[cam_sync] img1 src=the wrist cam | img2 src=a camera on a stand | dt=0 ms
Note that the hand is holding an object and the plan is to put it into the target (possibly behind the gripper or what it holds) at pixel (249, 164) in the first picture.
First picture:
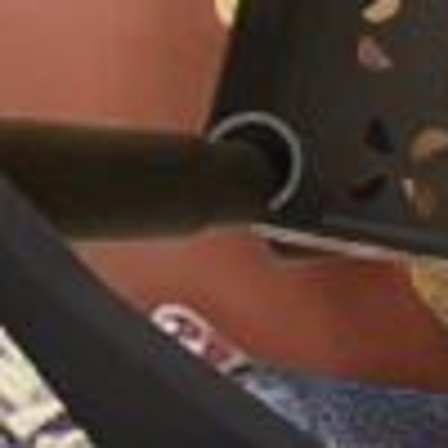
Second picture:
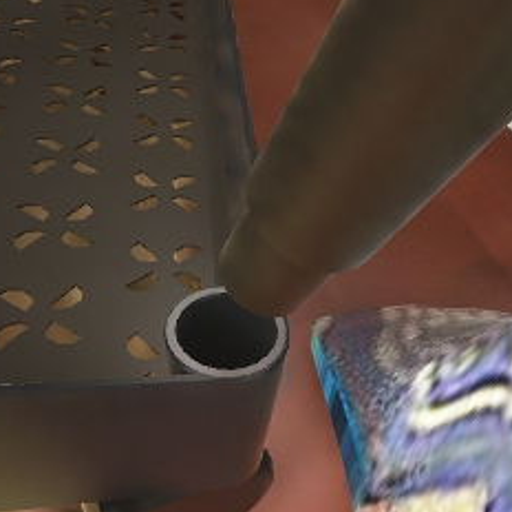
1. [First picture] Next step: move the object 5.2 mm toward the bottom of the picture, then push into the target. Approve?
No. That move goes the wrong way. Tilt the object's back end 21° to the right and 7° toward the top of the picture, pivoting on its leading end. Shift the object 5.2 mm toward the top of the picture. Then guide it straight in.

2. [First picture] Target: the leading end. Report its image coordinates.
[239, 185]

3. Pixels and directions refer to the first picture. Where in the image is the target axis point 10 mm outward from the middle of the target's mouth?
[236, 153]

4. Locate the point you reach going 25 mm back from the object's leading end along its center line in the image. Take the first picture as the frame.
[141, 184]

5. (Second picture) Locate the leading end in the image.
[265, 274]

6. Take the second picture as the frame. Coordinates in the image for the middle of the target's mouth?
[227, 329]

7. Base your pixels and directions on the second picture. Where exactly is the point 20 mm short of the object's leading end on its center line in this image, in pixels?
[325, 195]

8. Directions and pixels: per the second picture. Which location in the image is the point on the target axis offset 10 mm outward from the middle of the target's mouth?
[230, 281]

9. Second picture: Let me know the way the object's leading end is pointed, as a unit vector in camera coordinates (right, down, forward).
[-0.46, 0.38, 0.80]

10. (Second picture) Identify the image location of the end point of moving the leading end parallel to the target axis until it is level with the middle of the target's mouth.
[260, 319]

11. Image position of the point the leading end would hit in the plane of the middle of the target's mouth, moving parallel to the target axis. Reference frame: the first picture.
[252, 195]

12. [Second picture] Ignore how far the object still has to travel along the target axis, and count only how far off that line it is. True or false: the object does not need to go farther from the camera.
True

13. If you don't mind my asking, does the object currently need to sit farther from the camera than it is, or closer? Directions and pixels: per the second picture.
closer
